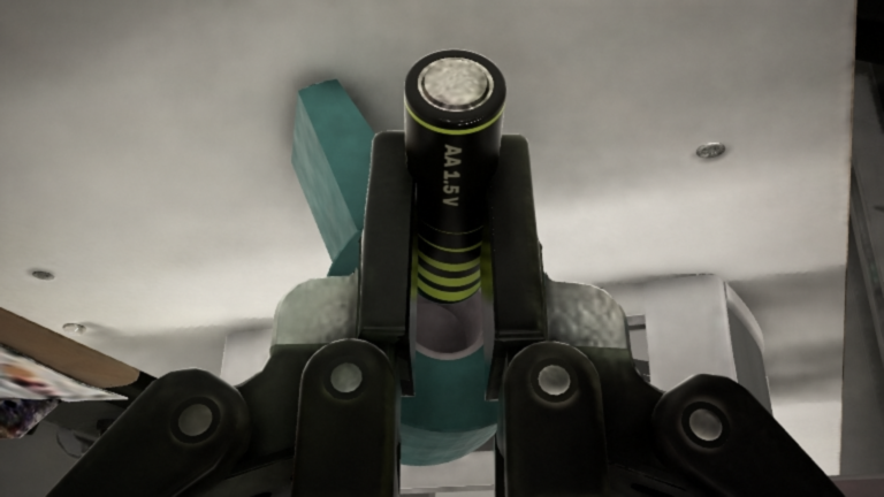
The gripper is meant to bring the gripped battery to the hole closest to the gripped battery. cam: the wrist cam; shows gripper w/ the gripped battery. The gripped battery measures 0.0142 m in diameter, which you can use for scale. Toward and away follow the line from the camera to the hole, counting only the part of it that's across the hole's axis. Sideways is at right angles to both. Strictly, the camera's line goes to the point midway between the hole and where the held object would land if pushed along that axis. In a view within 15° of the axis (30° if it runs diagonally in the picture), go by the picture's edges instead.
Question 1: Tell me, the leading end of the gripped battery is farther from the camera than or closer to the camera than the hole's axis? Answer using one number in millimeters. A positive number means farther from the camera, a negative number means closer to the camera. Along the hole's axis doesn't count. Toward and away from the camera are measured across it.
-1.4
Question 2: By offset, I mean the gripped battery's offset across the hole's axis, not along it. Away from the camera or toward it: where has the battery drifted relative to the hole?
Toward it
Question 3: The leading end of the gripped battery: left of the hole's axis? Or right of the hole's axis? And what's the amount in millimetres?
Left, 2.8 mm
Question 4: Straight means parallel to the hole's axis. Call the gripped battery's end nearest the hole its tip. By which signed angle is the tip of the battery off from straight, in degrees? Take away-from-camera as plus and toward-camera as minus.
-2°
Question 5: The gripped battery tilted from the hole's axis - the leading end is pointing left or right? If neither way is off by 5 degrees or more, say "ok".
Right
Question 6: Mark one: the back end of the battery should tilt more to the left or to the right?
right
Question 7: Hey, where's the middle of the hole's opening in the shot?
(443, 311)
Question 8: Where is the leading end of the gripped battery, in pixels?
(445, 276)
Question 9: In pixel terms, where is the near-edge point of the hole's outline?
(424, 347)
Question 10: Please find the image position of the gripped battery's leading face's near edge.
(430, 304)
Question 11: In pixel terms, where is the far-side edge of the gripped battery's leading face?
(460, 249)
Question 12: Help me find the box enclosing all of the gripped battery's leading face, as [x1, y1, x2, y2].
[410, 246, 481, 307]
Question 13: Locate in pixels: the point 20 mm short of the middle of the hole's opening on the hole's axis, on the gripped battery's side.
(466, 270)
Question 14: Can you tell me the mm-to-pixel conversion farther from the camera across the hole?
4.4
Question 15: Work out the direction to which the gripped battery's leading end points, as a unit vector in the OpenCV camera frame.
[-0.02, 0.55, 0.83]
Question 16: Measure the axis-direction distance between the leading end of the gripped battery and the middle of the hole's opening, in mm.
16.8 mm
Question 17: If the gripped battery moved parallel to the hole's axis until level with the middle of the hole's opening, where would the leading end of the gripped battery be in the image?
(428, 310)
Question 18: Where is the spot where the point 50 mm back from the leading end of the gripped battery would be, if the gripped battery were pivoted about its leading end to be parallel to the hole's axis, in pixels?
(522, 126)
